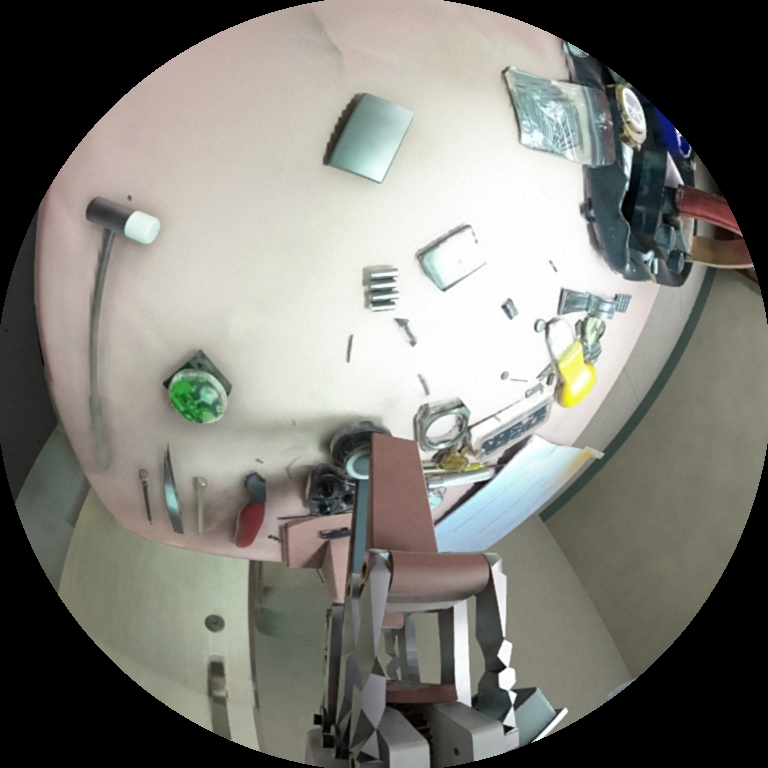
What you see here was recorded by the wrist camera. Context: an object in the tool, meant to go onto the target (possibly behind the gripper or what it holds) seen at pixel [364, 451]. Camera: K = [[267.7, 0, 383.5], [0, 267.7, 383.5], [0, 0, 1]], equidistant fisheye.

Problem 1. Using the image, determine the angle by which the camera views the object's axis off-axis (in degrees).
51
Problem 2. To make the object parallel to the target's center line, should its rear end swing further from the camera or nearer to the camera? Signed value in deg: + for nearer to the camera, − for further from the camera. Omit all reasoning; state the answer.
-1
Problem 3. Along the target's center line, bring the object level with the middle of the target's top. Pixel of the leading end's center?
[363, 446]
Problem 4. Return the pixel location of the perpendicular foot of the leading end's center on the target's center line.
[368, 465]
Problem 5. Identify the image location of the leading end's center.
[368, 460]
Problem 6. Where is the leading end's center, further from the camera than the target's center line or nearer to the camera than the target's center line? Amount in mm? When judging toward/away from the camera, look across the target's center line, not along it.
4 mm nearer
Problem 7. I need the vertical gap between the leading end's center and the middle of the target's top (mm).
9
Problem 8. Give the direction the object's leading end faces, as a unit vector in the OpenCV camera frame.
[-0.24, -0.55, 0.80]
